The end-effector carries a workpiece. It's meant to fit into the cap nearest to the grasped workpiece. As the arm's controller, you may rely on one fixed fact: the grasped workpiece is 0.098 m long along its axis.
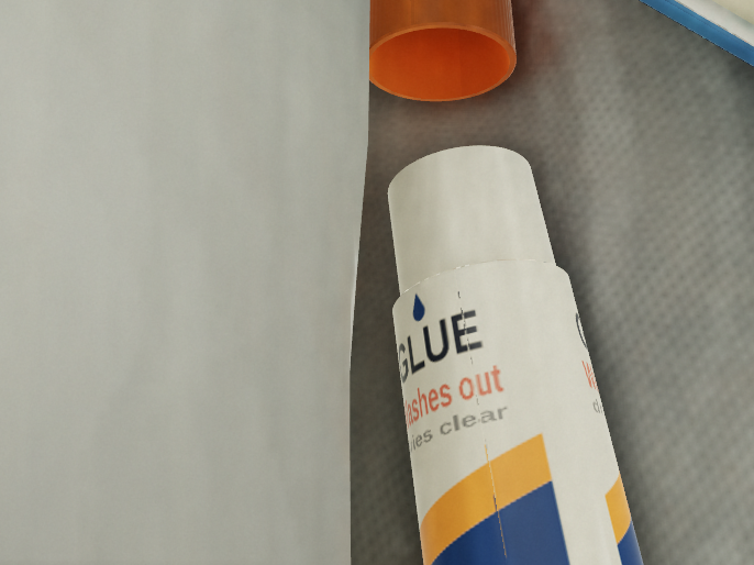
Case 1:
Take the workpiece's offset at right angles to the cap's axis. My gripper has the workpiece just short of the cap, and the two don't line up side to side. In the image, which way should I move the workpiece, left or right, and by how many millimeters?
Left, 2.7 mm
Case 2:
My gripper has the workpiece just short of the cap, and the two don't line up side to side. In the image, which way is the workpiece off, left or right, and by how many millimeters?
Right, 2.7 mm
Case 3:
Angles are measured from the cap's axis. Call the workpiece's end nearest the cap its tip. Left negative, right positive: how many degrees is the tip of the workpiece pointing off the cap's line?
-7°
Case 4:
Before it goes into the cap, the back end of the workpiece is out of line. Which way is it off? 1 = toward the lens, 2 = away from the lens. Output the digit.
1
